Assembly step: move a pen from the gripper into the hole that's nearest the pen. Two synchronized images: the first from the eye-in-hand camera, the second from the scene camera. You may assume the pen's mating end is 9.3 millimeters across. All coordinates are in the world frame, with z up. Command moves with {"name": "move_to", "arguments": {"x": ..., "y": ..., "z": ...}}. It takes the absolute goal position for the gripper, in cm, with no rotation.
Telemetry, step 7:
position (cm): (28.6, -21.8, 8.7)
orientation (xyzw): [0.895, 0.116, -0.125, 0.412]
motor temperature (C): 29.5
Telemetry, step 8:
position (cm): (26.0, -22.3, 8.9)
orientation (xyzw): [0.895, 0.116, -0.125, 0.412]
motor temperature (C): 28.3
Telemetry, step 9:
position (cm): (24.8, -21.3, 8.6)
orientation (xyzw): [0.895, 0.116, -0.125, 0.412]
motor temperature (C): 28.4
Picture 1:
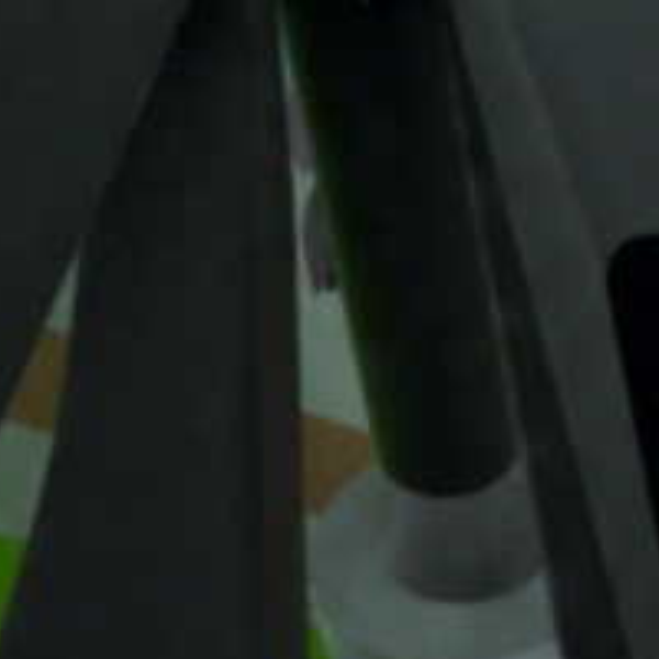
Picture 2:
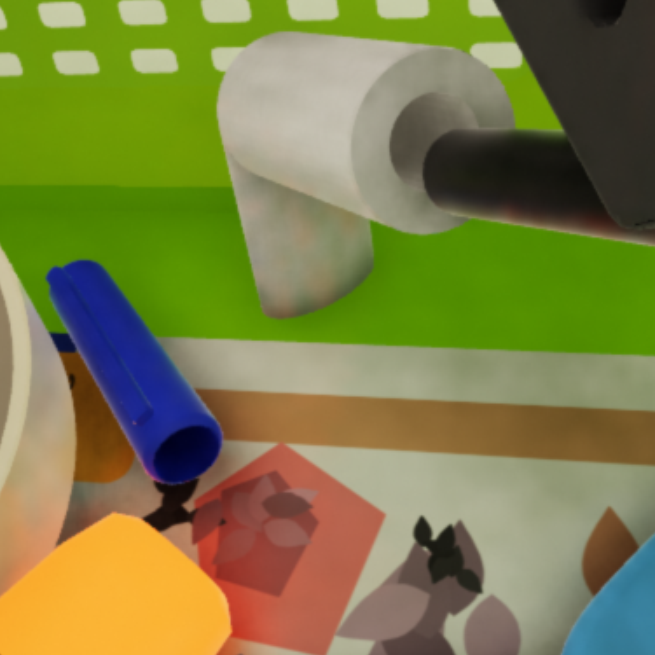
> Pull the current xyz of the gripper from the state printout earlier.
(24.8, -21.3, 8.6)
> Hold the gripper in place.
{"name": "move_to", "arguments": {"x": 24.8, "y": -21.3, "z": 8.6}}
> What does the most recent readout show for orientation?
[0.895, 0.116, -0.125, 0.412]
